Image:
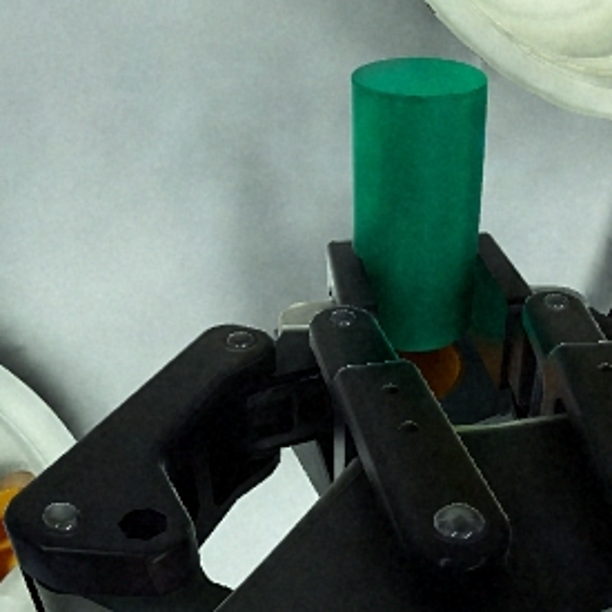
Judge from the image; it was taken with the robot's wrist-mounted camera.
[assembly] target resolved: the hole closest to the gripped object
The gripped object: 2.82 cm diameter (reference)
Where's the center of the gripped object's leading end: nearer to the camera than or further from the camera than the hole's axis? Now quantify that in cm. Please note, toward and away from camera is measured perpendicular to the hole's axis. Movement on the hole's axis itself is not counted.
0.82 cm further
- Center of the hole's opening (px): [397, 362]
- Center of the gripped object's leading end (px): [412, 316]
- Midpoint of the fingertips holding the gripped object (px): [407, 270]
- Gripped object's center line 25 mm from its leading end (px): [415, 224]
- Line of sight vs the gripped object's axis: 55 deg
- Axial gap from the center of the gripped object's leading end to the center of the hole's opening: 0.77 cm
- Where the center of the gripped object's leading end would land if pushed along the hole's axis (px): [410, 341]
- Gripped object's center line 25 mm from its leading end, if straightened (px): [417, 225]
